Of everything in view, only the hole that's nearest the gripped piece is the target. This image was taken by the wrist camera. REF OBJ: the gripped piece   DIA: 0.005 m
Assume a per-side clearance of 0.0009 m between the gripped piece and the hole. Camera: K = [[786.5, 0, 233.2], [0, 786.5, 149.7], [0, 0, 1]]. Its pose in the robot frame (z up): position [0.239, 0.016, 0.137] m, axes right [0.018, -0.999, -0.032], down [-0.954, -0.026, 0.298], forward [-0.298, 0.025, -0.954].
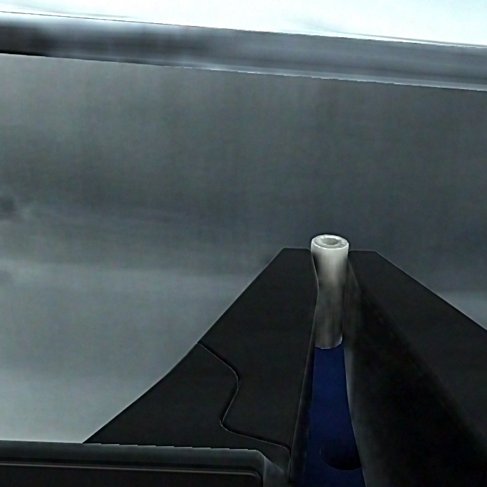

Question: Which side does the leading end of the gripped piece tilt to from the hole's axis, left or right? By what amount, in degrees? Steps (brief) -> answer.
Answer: Leading end at (323, 339)
10 mm back along its center line: (327, 275)
If it were straight, that would be at (327, 274)
The difference has a component of 0.3 px right
At about 7.42 px/mm, that's 0.3 / 7.42 = 0.0 mm
Its rear end leans asin(0.0 / 10) = 0° that way
So: 0°
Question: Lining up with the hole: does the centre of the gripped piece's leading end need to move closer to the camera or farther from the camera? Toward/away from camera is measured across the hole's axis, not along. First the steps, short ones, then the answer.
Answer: Leading end at (323, 339), hole at (343, 453)
Gap along the axis ≈ 16.6 mm
Pushed straight in, it lands at (317, 439)
Its miss has a component of 10.8 px farther from the camera
Scale that way ≈ 4.5 px/mm
Offset = 10.8 / 4.5 = 2.4 mm
So: closer
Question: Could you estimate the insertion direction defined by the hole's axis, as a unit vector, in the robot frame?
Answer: [-1.00, 0.00, 0.00]
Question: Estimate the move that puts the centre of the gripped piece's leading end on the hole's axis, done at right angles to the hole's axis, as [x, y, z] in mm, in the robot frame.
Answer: [0.0, -3.4, 2.9]
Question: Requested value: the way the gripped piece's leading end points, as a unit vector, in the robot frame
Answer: [-1.00, 0.00, -0.01]
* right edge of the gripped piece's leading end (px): (341, 341)
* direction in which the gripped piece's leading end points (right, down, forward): [-0.02, 0.95, 0.31]
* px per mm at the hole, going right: 7.1
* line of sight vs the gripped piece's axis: 59°
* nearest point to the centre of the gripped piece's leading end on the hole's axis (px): (350, 351)
